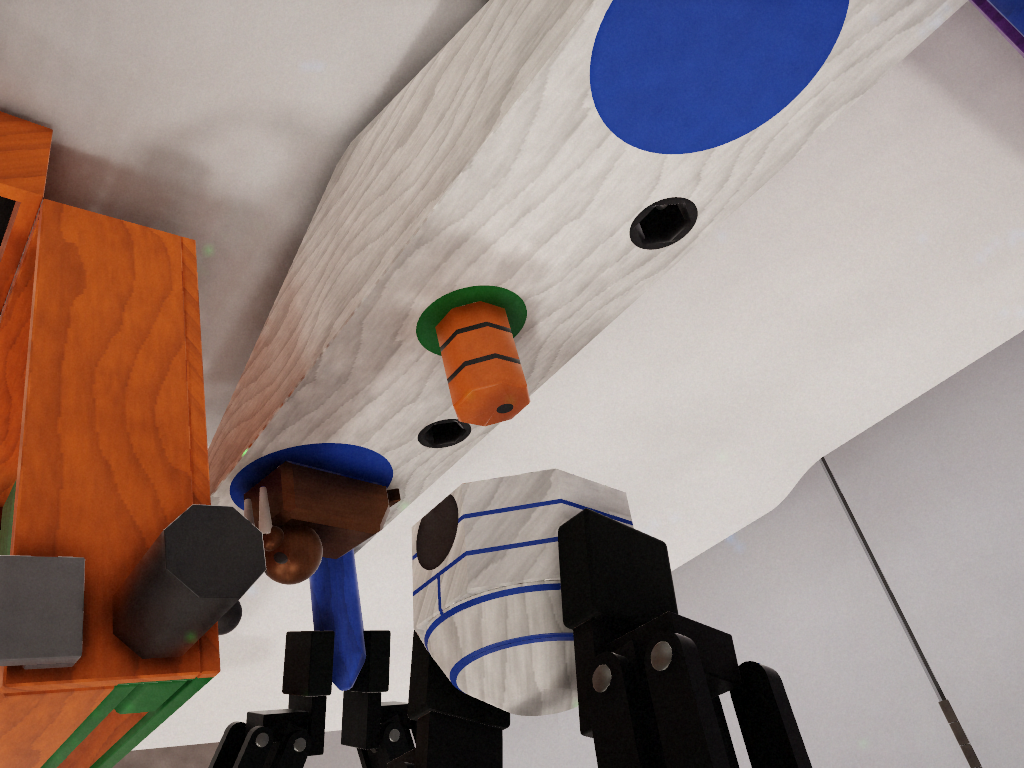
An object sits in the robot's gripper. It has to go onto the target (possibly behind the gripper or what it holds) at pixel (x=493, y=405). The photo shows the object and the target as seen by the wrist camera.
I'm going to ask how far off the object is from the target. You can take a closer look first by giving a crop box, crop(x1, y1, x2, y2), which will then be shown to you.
crop(360, 298, 830, 768)
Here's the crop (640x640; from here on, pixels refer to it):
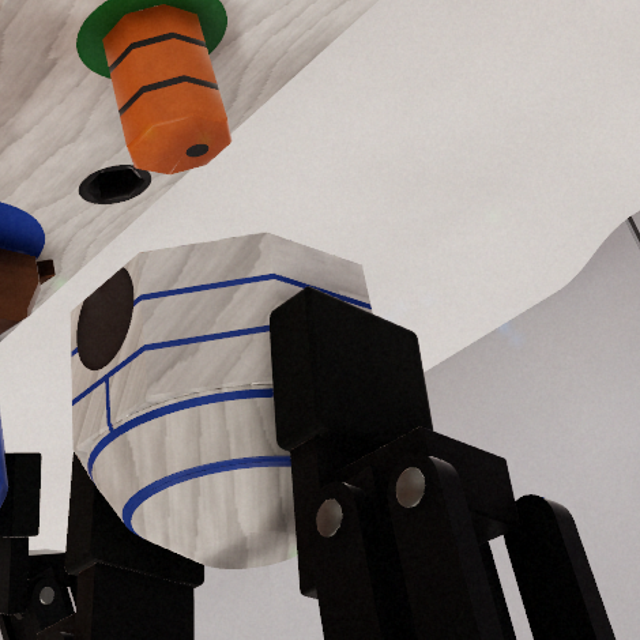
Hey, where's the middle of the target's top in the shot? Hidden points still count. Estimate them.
(181, 146)
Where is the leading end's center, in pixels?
(223, 315)
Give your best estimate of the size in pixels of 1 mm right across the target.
6.9
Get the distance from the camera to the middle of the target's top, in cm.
15.6 cm
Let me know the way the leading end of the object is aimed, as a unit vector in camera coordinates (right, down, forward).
[-0.10, -0.77, 0.63]
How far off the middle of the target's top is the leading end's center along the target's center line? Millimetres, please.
26 mm
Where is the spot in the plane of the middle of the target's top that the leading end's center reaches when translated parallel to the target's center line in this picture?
(182, 155)
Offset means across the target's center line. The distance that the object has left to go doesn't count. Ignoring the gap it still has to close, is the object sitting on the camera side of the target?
No
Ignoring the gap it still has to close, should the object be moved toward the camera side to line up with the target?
Yes
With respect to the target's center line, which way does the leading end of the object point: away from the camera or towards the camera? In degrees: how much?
Away, 7 degrees
